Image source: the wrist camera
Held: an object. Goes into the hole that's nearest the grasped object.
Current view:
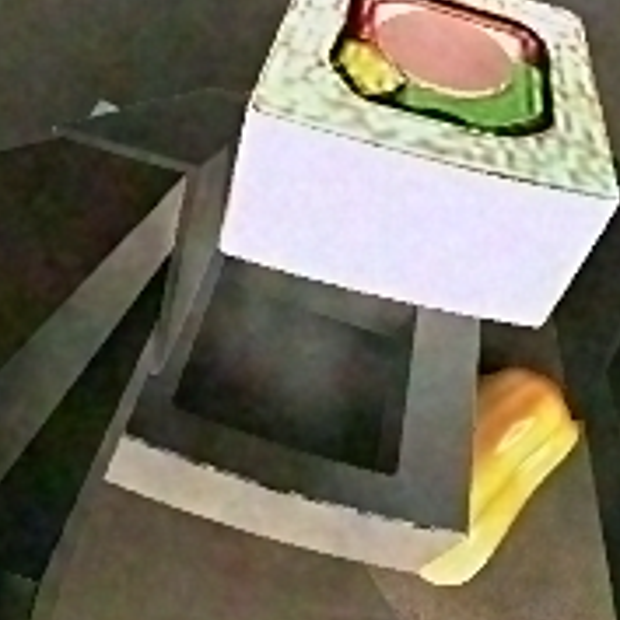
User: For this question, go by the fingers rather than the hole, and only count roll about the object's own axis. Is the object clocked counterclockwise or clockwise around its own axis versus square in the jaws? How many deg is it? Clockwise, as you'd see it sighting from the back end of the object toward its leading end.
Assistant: Clockwise, 2°
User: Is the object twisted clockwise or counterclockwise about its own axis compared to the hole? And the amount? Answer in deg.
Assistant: Counterclockwise, 1°
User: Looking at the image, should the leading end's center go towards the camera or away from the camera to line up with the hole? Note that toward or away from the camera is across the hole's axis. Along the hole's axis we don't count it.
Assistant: Away
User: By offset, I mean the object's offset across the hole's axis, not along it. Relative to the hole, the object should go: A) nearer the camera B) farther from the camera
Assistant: B
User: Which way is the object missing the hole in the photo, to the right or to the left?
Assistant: It's missing it to the left.
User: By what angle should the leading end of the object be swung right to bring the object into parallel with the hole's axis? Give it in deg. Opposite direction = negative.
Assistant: -6
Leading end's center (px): (396, 186)
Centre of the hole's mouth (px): (306, 354)
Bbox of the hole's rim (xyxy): [170, 239, 418, 477]
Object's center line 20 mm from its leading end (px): (443, 63)
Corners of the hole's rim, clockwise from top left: (232, 239), (418, 305), (396, 477), (170, 405)
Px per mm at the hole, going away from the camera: 4.4
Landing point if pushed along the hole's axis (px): (276, 386)
